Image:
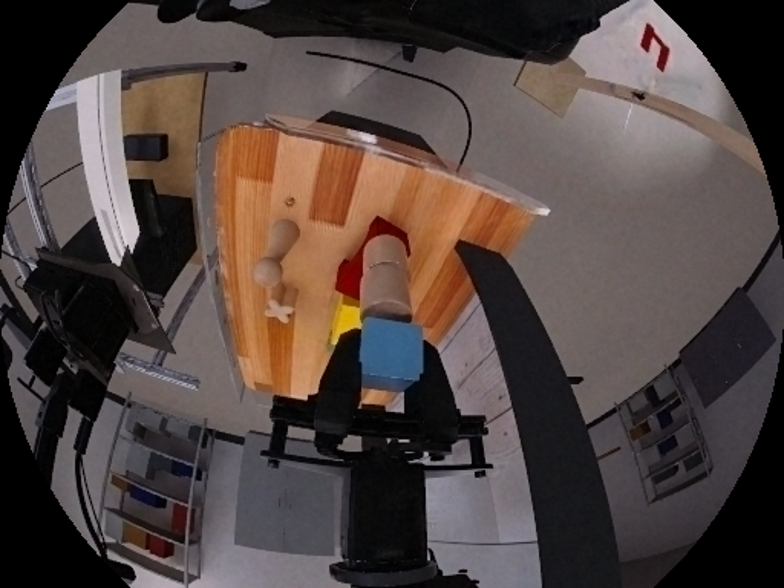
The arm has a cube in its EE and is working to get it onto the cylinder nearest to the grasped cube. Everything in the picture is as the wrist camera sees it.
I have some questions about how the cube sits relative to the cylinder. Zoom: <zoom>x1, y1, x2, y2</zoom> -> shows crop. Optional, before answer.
<zoom>290, 280, 450, 440</zoom>
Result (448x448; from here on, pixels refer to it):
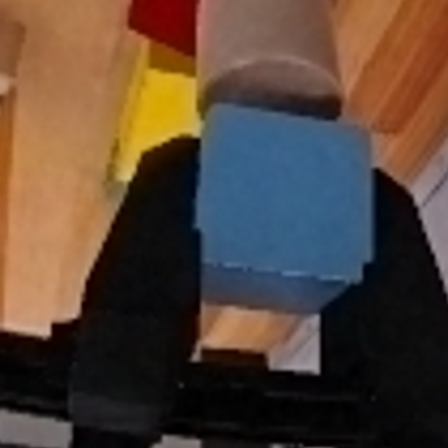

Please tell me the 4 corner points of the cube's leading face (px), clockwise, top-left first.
(209, 100), (371, 127), (325, 185), (187, 164)

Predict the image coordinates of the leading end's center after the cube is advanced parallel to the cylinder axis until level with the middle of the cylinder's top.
(272, 129)

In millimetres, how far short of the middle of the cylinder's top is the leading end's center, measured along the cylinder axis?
4.5 mm

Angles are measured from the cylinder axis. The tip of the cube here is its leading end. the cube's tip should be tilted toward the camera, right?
no

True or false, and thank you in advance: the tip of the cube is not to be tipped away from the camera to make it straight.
False

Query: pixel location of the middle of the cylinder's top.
(270, 111)

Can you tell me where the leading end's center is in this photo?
(273, 147)

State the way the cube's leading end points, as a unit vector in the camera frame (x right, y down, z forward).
[0.05, -0.83, 0.55]

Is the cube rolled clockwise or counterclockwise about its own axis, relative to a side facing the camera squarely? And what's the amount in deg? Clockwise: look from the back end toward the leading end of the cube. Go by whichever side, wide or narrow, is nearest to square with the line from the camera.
clockwise, 12°

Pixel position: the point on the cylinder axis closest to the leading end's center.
(272, 129)

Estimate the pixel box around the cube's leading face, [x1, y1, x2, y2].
[187, 100, 371, 185]

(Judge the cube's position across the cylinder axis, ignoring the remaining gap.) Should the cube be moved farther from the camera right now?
No

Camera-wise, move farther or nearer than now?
Nearer
